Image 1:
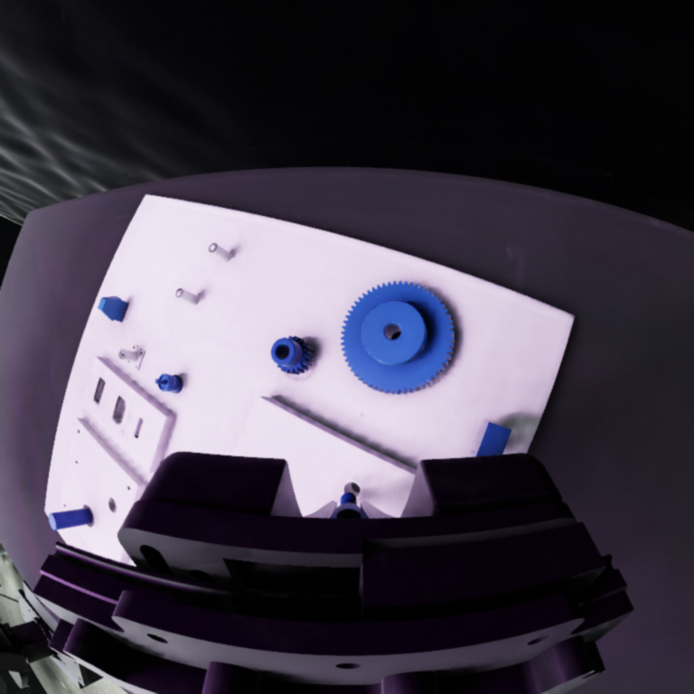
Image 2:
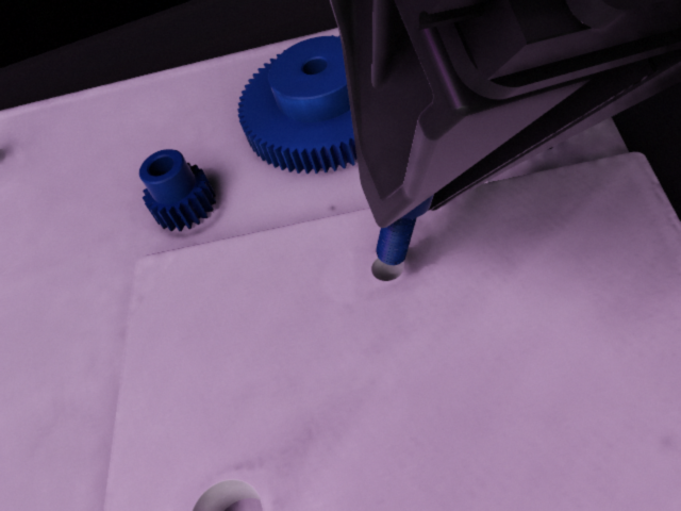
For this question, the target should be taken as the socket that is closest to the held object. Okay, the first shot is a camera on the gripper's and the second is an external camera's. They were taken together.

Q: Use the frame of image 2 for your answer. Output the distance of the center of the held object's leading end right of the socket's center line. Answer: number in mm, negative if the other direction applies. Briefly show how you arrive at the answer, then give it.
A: Leading end at (390, 253), socket at (387, 267)
Gap along the axis ≈ 8.8 mm
Pushed straight in, it lands at (395, 272)
Its miss has a component of 6.3 px right
Scale that way ≈ 3.74 px/mm
Offset = 6.3 / 3.74 = 1.7 mm
=> +1.7

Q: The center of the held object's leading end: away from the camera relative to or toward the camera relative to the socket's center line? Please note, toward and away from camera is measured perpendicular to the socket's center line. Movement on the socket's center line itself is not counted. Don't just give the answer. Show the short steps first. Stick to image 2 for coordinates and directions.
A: Image 2: leading end at (390, 253), socket at (387, 267)
Image 1: leading end at (348, 499), socket at (352, 490)
Let g be the gap along the axis, d the offset away from image 2's camera, and s the offset to the right in image 2
s ≈ 1.7 mm
In image 2 it looks 3.2 mm out along the axis: 0.6 g + 0.8 d - 0.01 s = 3.2
In image 1 it looks 4.2 mm out along the axis: 0.35 g - 0.8 d - 0.49 s = 4.2
Solving: g = 8.7 mm, d = -2.5 mm
=> Toward

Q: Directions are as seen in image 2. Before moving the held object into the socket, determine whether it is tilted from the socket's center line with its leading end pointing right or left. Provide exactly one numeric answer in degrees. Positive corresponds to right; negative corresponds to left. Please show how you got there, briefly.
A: Leading end at (390, 253)
10 mm back along its center line: (397, 227)
If it were straight, that would be at (384, 229)
The difference has a component of 12.8 px right
At about 4.09 px/mm, that's 12.8 / 4.09 = 3.1 mm
Its back end leans asin(3.1 / 10) = 18° that way, so its leading end points left
=> -18

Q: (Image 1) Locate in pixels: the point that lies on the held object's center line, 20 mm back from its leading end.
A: (348, 514)

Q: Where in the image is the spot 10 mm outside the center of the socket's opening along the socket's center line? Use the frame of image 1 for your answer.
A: (346, 494)

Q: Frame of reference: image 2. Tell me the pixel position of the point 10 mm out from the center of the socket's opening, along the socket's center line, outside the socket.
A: (381, 244)

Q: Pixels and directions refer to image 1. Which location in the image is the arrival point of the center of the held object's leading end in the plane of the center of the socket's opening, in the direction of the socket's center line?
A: (353, 495)

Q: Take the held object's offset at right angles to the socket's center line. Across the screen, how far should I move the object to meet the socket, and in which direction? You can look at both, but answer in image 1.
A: 0.7 mm to the left

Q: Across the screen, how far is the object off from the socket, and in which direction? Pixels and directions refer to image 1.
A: 0.7 mm to the right
